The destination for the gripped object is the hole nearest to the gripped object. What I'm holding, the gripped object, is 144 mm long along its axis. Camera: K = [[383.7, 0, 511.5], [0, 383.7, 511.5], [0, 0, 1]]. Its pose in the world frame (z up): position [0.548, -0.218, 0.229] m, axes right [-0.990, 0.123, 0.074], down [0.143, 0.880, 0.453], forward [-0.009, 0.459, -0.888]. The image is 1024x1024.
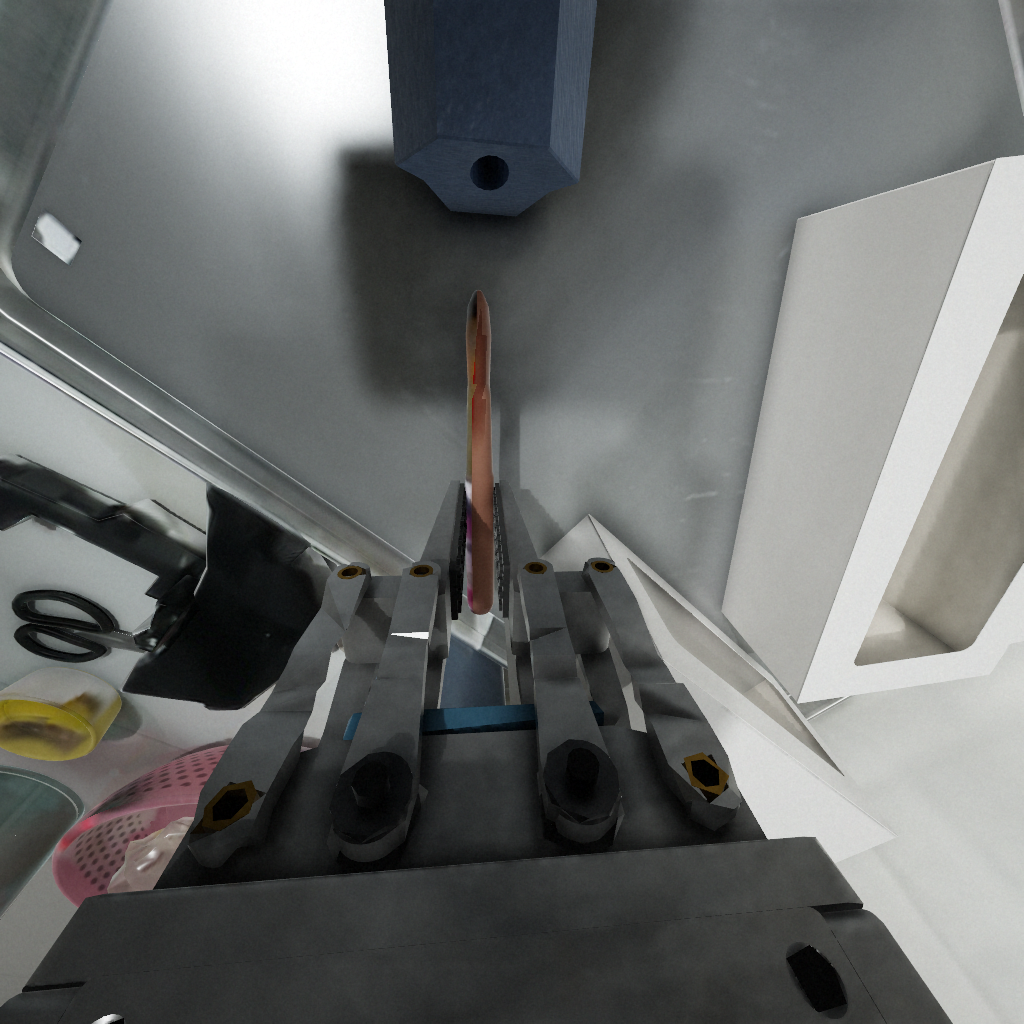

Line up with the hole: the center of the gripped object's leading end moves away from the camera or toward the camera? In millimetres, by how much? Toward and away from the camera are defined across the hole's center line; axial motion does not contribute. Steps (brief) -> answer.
Leading end at (477, 292), hole at (489, 175)
Gap along the axis ≈ 34.1 mm
Pushed straight in, it lands at (478, 176)
Its miss has a component of 2.2 px away from the camera
Scale that way ≈ 0.98 px/mm
Offset = 2.2 / 0.98 = 2.2 mm
Answer: Toward, 2.2 mm

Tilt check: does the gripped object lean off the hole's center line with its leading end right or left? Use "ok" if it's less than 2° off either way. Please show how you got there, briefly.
Leading end at (477, 292)
50 mm back along its center line: (479, 426)
If it were straight, that would be at (476, 424)
The difference has a component of 2.4 px right
At about 2.33 px/mm, that's 2.4 / 2.33 = 1.0 mm
Its tail end leans asin(1.0 / 50) = 1° that way, so its leading end points left
Answer: ok

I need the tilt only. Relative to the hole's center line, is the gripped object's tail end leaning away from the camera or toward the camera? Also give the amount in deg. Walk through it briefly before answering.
Leading end at (477, 292)
50 mm back along its center line: (479, 426)
If it were straight, that would be at (476, 424)
The difference has a component of 1.8 px toward the camera
At about 0.59 px/mm, that's 1.8 / 0.59 = 3.1 mm
Its tail end leans asin(3.1 / 50) = 4° that way, so its leading end points away from the camera
Answer: Toward, 4°

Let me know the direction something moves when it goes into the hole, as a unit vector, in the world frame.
[-0.17, -0.99, 0.00]

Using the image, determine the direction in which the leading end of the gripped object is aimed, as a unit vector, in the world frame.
[-0.15, -0.99, -0.06]

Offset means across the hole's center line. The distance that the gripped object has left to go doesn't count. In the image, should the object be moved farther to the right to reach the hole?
Yes

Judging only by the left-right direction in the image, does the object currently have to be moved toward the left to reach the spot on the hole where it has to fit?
No

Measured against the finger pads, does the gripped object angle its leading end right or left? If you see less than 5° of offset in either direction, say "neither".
neither

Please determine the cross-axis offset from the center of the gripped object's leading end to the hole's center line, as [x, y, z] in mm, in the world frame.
[-3.5, 0.6, 2.2]

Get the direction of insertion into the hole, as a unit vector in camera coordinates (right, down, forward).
[0.05, -0.89, -0.45]

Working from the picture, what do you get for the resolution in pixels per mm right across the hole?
3.0

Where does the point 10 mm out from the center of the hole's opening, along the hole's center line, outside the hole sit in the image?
(488, 212)
